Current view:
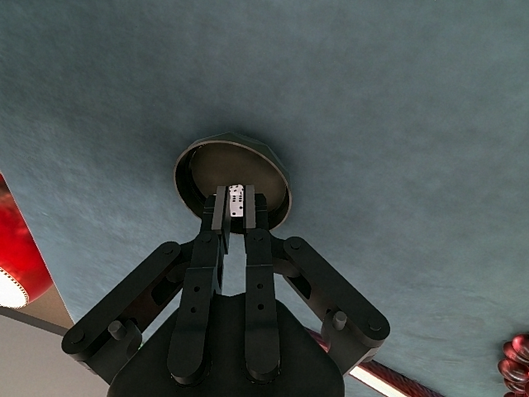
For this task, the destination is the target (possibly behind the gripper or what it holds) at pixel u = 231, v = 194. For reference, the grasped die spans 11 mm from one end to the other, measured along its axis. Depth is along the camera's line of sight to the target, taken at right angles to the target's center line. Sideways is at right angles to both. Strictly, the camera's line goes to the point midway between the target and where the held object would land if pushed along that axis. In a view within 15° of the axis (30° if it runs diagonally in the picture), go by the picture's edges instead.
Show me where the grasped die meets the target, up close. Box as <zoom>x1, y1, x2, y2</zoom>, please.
<zoom>140, 70, 350, 280</zoom>
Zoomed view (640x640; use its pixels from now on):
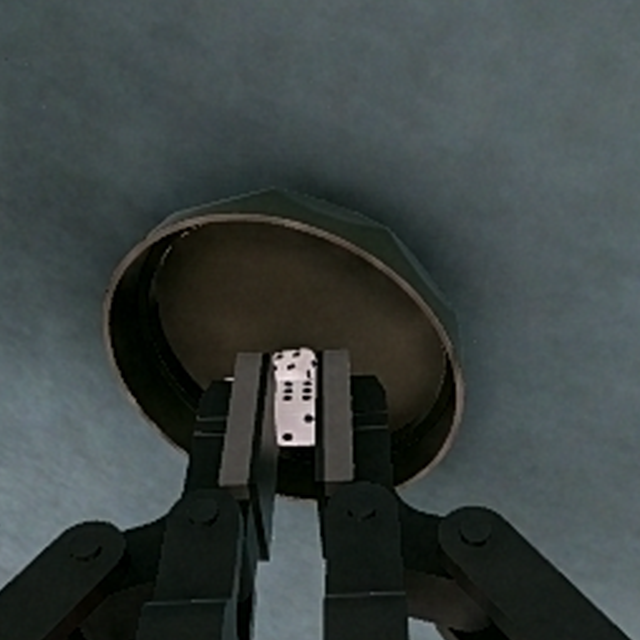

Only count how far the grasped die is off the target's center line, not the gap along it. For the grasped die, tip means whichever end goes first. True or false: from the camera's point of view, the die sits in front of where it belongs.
True

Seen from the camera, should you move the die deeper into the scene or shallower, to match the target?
Deeper

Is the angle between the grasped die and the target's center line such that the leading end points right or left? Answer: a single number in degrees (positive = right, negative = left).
-11

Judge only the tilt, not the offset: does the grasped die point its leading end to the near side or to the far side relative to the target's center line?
Far side

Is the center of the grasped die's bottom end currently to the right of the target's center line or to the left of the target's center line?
Right

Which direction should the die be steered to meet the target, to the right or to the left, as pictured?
It should be steered to the left.
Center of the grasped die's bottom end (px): (300, 397)
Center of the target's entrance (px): (278, 378)
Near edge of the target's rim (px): (337, 243)
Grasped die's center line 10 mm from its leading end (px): (298, 425)
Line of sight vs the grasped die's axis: 35°
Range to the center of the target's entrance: 20.0 cm
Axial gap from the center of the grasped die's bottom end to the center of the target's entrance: 5.1 mm
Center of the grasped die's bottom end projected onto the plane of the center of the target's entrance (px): (306, 382)
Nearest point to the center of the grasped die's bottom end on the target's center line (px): (271, 393)
